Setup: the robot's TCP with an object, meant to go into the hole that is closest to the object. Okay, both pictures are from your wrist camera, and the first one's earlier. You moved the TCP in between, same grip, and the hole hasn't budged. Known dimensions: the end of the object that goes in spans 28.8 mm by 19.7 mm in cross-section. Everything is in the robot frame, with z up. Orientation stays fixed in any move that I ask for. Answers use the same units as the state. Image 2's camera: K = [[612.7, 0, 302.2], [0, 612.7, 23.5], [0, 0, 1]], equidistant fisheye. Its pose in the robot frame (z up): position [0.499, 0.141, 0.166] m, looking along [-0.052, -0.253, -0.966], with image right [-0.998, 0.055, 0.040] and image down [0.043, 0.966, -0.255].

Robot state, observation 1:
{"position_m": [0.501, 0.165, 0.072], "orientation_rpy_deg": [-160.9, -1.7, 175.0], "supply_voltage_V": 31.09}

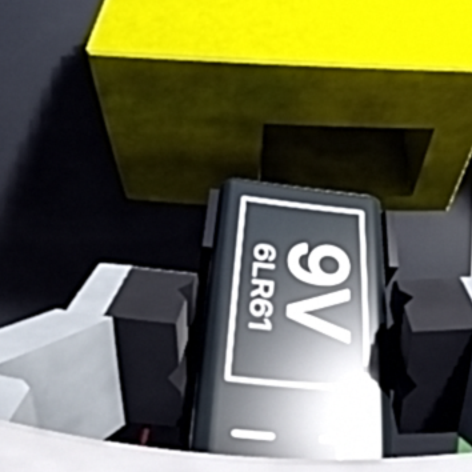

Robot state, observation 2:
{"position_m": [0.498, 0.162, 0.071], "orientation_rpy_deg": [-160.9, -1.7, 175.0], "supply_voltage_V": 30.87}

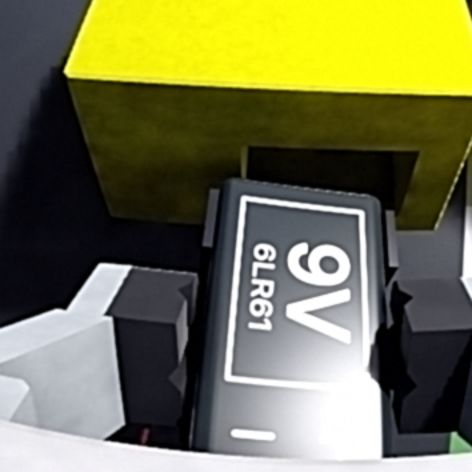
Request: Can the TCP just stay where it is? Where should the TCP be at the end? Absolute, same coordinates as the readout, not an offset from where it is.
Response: [0.498, 0.162, 0.071]
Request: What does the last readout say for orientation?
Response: [-160.9, -1.7, 175.0]
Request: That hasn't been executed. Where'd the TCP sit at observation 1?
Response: [0.501, 0.165, 0.072]
